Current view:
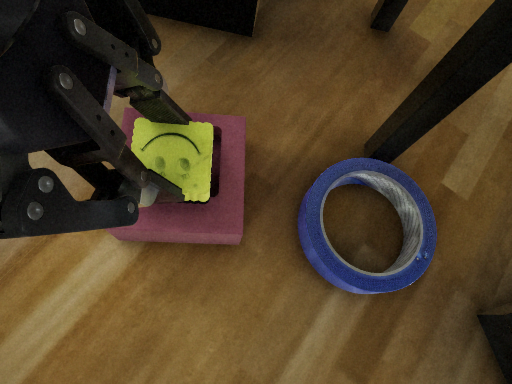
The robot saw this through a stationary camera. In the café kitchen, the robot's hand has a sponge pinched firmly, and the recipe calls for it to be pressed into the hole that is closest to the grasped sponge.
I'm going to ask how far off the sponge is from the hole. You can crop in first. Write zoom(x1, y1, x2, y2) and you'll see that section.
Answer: zoom(100, 80, 270, 250)
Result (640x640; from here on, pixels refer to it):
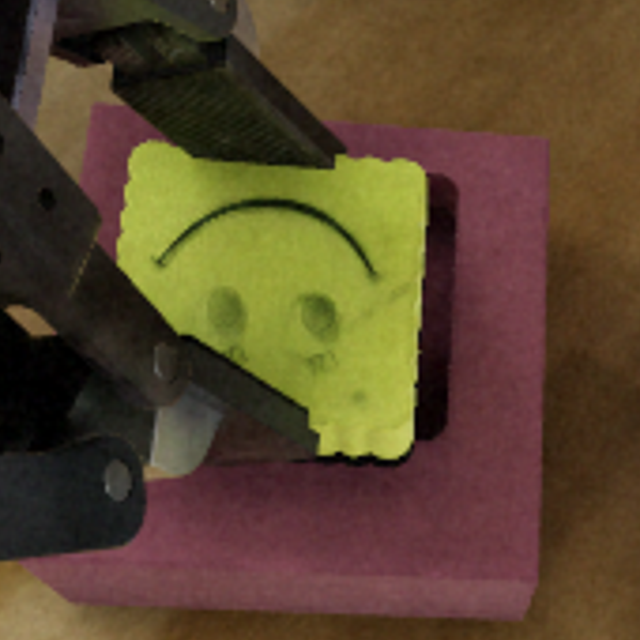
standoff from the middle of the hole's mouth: 5 mm
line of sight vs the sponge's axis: 23 degrees
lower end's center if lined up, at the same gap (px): (301, 284)
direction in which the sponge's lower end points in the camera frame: [-0.12, 0.32, 0.94]
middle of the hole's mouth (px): (304, 294)
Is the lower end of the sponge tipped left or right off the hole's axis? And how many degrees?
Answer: 0 degrees
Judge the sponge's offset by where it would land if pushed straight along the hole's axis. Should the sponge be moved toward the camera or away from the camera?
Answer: away from the camera
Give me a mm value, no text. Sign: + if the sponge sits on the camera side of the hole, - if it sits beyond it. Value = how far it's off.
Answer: 8
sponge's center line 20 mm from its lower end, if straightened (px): (268, 284)
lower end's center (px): (280, 331)
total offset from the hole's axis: 10 mm
